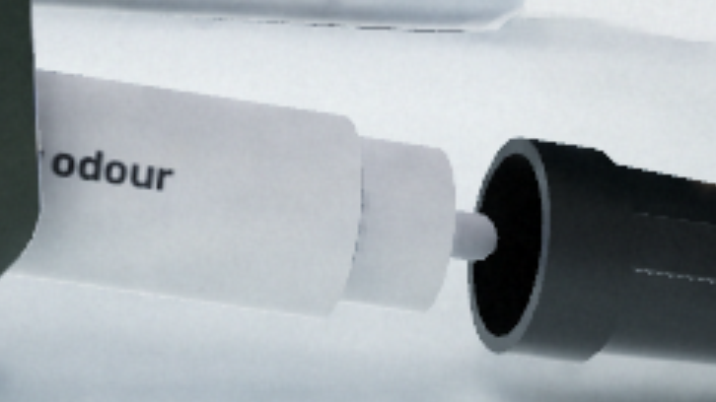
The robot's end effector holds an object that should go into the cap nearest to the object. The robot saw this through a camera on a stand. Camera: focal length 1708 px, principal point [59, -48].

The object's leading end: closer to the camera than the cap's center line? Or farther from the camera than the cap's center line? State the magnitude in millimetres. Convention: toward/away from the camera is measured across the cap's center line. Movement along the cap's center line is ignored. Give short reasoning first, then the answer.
Leading end at [495, 240], cap at [506, 244]
Gap along the axis ≈ 0.7 mm
Pushed straight in, it lands at [504, 241]
Its miss has a component of 2.4 px farther from the camera
Scale that way ≈ 4.76 px/mm
Offset = 2.4 / 4.76 = 0.5 mm
So: Farther, 0.5 mm
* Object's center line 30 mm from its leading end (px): [113, 183]
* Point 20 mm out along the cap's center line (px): [251, 205]
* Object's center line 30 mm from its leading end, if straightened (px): [112, 182]
